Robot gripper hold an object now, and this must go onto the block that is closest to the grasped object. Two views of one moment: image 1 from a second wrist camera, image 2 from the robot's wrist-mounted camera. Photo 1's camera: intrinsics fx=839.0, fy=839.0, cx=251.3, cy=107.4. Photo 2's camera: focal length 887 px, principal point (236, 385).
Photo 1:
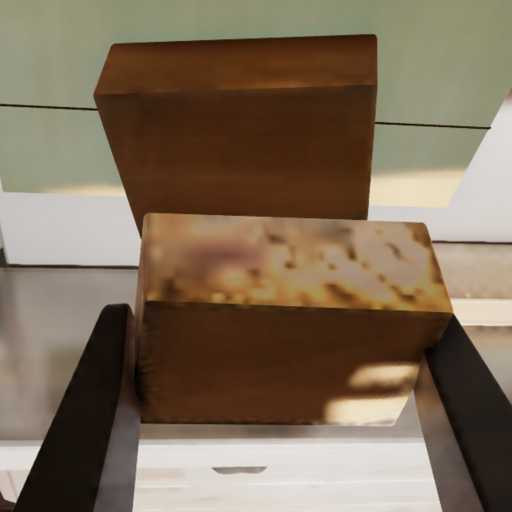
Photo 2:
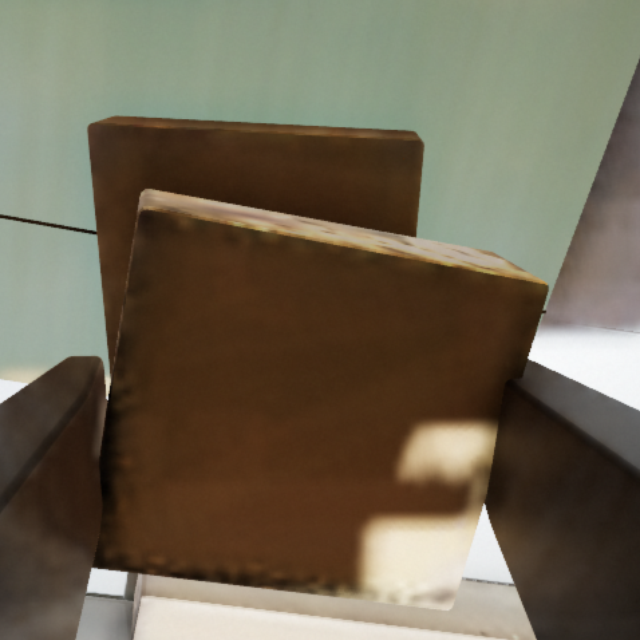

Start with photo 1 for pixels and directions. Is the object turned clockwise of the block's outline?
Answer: Yes.

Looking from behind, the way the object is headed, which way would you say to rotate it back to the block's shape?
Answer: Counterclockwise.

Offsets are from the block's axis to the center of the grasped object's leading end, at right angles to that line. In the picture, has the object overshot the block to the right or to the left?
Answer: It has overshot to the right.

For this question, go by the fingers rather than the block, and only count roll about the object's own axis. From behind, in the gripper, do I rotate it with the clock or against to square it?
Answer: against

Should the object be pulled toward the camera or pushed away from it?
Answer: pulled

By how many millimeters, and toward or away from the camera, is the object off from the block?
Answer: 5.7 mm away from the camera.

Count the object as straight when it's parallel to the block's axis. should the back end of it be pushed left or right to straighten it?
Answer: right
